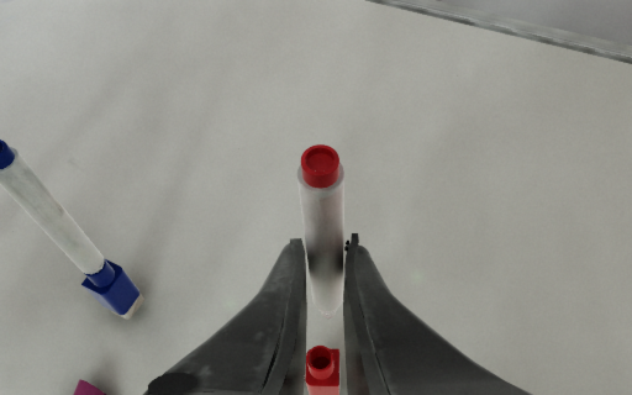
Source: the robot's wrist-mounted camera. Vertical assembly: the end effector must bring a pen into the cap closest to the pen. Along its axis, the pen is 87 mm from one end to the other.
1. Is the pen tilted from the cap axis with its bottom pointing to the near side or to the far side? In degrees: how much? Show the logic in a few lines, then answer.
Bottom at x=328, y=315
50 mm back along its center line: x=324, y=245
If it were straight, that would be at x=322, y=242
The difference has a component of 3.3 px to the near side
At about 3.55 px/mm, that's 3.3 / 3.55 = 0.9 mm
Its upper end leans asin(0.9 / 50) = 1° that way, so its bottom points to the far side
Answer: 1° to the far side
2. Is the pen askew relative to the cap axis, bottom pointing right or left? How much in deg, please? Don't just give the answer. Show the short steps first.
Bottom at x=328, y=315
50 mm back along its center line: x=324, y=245
If it were straight, that would be at x=322, y=242
The difference has a component of 1.6 px right
At about 4.01 px/mm, that's 1.6 / 4.01 = 0.4 mm
Its upper end leans asin(0.4 / 50) = 0° that way
Answer: 0°
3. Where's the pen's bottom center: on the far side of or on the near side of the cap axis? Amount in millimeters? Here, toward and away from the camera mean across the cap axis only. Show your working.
Bottom at x=328, y=315, cap at x=320, y=358
Gap along the axis ≈ 16.0 mm
Pushed straight in, it lands at x=329, y=331
Its miss has a component of 24.9 px to the far side
Scale that way ≈ 2.85 px/mm
Offset = 24.9 / 2.85 = 8.7 mm
Answer: 8.7 mm to the far side
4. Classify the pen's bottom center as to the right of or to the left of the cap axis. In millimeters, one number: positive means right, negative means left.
+4.4
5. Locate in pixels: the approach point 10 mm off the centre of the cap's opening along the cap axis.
x=318, y=348
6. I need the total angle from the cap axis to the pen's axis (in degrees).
1
